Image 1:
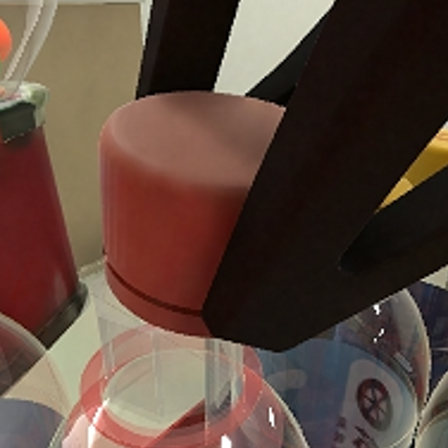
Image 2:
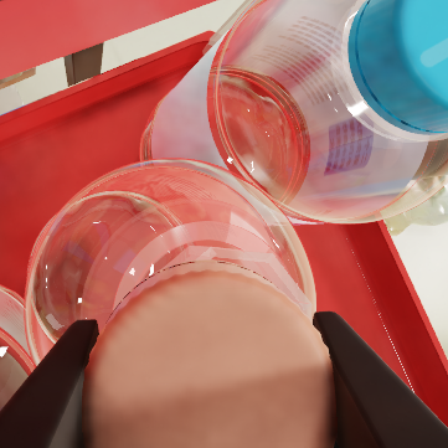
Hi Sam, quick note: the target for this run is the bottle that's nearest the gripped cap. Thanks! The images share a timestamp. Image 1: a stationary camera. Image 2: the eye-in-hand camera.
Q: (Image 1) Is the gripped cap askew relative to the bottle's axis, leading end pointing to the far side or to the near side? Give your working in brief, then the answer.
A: If it were straight, the gripped cap would be seen about 60° from end-on
It's seen about 51° from end-on
Its back end leans 60 - 51 = 9° to the near side, so its leading end points to the far side
So: Far side
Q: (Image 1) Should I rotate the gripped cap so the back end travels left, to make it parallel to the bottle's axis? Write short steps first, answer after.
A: Leading end at [209, 261]
20 mm back along its center line: [222, 133]
If it were straight, that would be at [208, 124]
The difference has a component of 12.3 px right
At about 8.1 px/mm, that's 12.3 / 8.1 = 1.5 mm
Its back end leans asin(1.5 / 20) = 4° that way, so its leading end points left
So: Yes
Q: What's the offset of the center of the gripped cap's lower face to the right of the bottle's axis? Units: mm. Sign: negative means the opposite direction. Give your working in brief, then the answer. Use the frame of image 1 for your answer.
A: Leading end at [209, 261], bottle at [168, 286]
Gap along the axis ≈ 6.3 mm
Pushed straight on, it lands at [209, 297]
Its miss has a component of 40.9 px right
Scale that way ≈ 6.48 px/mm
Offset = 40.9 / 6.48 = 6.3 mm
So: 6.3
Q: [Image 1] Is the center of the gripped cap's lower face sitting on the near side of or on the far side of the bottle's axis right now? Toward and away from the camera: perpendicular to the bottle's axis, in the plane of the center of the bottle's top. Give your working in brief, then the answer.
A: Image 1: leading end at [209, 261], bottle at [168, 286]
Image 2: leading end at [205, 374], bottle at [234, 330]
Let g be the gap along the axis, d the offset away from image 1's camera, and s the offset to the right in image 1
s ≈ 6.3 mm
In image 1 it looks 3.1 mm out along the axis: 0.84 g + 0.54 d - 0.03 s = 3.1
In image 2 it looks -1.5 mm out along the axis: 0.26 g + 0.96 d + 0.07 s = -1.5
Solving: g = 6.3 mm, d = -3.7 mm
So: Near side
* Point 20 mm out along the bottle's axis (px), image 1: [161, 163]
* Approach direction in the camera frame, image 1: [-0.03, 0.88, 0.48]
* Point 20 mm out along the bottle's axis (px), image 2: [274, 348]
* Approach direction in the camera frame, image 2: [-0.20, 0.22, 0.96]
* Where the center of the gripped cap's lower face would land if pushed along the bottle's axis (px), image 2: [196, 367]
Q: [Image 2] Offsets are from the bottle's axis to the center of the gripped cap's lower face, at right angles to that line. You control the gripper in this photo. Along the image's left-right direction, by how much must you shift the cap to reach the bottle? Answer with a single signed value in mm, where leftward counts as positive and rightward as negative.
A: -5.6 mm
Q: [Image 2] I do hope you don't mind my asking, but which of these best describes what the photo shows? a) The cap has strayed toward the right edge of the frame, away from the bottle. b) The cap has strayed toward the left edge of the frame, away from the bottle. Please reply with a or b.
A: b
